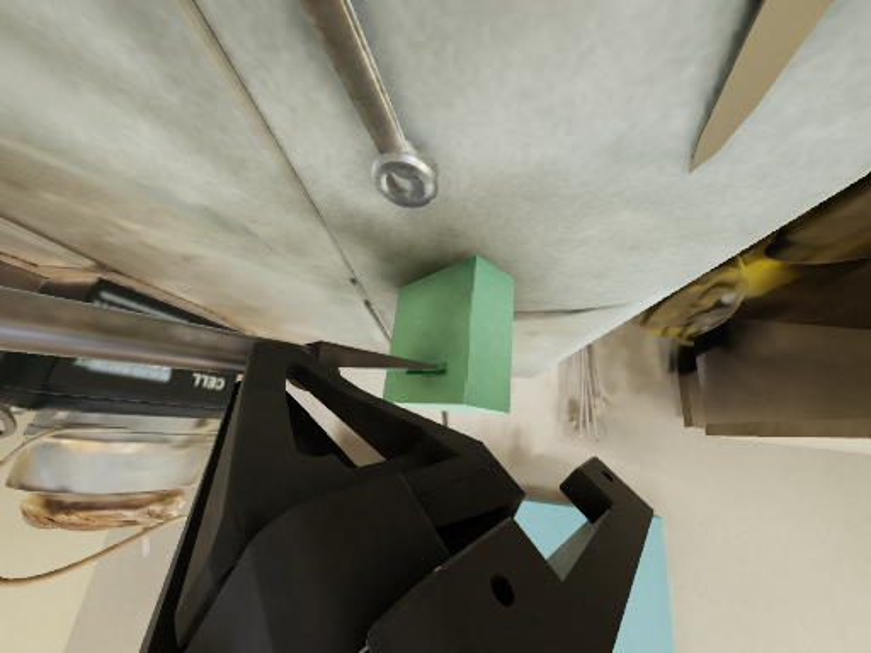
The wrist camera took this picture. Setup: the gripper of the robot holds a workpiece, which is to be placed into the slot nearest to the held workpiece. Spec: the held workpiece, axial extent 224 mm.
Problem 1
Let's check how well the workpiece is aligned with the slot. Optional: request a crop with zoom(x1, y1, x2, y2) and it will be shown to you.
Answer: zoom(190, 180, 530, 520)
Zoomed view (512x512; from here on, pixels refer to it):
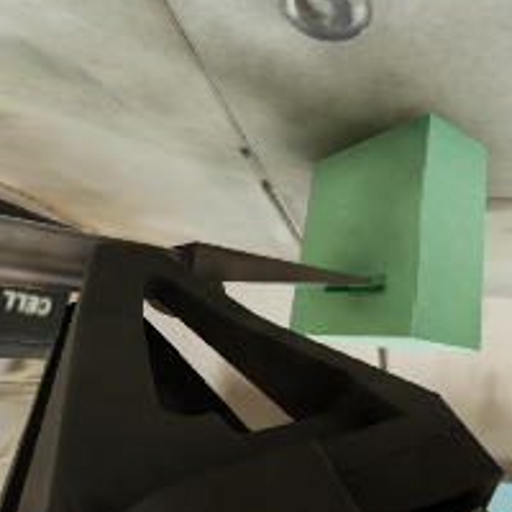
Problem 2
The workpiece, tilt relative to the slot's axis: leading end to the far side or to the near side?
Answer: Far side
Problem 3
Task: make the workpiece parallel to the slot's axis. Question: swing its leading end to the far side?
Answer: No
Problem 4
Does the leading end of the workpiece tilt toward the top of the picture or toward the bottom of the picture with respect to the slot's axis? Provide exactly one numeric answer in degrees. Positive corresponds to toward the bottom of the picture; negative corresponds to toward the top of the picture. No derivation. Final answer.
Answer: -4
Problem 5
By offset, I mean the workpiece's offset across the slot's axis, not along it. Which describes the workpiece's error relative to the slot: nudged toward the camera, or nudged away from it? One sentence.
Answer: It's nudged away from the camera.
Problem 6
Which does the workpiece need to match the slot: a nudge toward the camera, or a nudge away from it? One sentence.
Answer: It needs a nudge toward the camera.
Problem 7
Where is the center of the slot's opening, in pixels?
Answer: (353, 286)
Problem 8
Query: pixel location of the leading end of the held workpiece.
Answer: (339, 283)
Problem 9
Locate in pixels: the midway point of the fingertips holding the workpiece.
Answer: (111, 278)
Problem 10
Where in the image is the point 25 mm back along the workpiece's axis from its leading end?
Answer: (280, 275)
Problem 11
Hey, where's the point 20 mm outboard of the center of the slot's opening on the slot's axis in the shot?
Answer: (305, 273)
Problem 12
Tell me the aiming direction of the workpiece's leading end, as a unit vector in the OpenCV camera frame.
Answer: [0.69, 0.20, 0.70]
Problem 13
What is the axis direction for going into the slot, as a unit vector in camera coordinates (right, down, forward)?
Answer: [0.75, 0.28, 0.61]
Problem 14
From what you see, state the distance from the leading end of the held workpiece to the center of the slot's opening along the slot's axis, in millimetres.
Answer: 3.2
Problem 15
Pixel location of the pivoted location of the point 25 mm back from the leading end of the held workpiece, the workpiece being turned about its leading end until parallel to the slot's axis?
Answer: (276, 268)
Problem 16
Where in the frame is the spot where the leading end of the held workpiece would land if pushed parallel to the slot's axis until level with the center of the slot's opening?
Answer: (346, 285)
